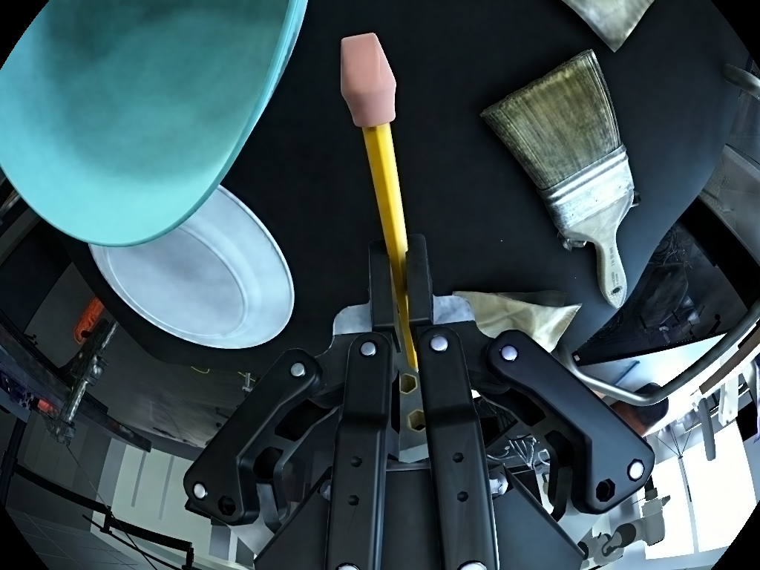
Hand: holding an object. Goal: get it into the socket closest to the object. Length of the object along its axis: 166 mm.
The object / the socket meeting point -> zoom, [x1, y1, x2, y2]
[360, 340, 460, 440]
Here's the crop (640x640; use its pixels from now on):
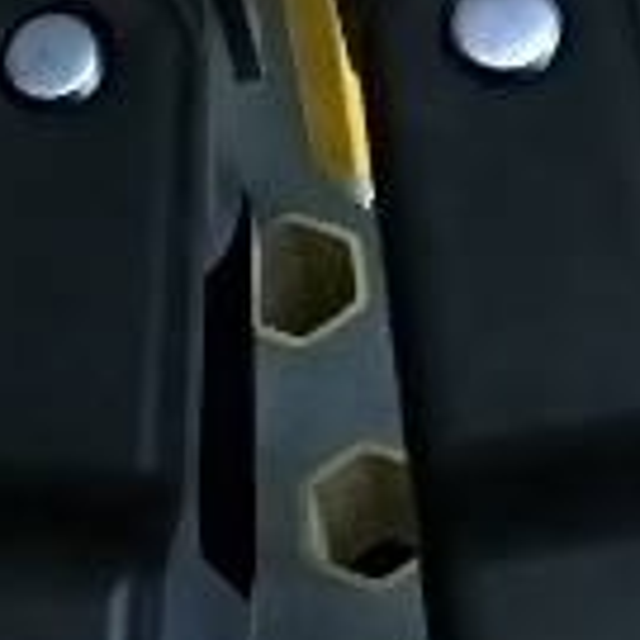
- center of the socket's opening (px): (295, 279)
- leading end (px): (361, 206)
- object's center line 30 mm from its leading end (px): (339, 51)
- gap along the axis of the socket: 9 mm
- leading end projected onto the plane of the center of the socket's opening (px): (369, 247)
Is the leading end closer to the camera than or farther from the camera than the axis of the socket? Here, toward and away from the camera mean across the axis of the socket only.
farther
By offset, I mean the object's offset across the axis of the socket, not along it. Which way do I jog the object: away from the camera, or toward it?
toward
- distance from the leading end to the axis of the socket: 8 mm
